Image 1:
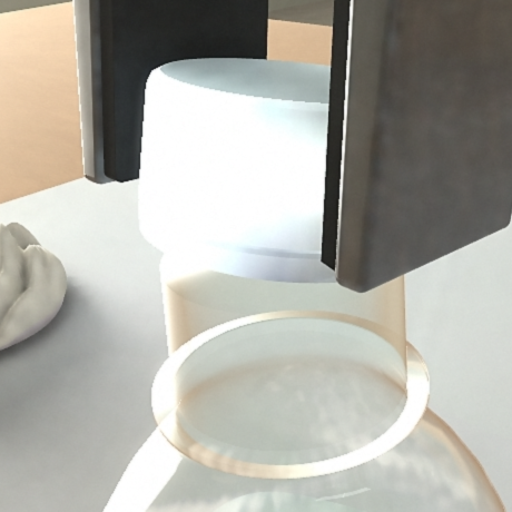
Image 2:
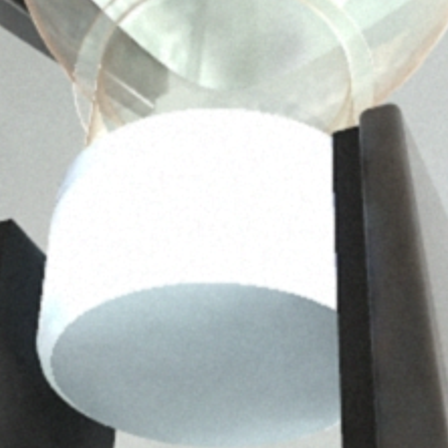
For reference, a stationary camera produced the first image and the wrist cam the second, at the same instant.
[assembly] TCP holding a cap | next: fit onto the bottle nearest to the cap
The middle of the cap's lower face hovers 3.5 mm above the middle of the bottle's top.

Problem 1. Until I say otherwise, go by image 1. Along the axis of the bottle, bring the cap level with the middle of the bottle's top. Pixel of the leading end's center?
(281, 253)
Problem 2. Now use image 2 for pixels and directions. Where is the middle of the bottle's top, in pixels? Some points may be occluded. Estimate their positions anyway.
(218, 196)
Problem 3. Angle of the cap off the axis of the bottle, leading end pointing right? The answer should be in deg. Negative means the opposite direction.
-1.7
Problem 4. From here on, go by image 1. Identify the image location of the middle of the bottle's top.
(281, 253)
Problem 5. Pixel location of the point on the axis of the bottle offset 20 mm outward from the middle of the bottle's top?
(271, 111)
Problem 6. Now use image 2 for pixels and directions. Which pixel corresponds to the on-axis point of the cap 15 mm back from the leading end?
(215, 328)
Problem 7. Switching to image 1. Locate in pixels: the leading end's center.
(279, 229)
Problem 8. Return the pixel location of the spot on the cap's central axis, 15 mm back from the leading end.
(290, 120)
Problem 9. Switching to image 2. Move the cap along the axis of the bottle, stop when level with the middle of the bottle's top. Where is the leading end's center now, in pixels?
(219, 196)
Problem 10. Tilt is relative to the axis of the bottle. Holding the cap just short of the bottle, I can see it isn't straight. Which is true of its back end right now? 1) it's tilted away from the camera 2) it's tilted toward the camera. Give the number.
1
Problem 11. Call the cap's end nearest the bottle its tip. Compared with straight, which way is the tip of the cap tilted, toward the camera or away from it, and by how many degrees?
Toward the camera, 9.9°
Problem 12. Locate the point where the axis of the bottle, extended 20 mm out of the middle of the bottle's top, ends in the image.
(210, 324)
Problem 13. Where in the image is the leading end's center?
(218, 216)
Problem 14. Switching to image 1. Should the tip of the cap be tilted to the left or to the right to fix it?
The tip should be tilted to the right.
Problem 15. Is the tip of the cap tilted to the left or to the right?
The tip is tilted to the left.
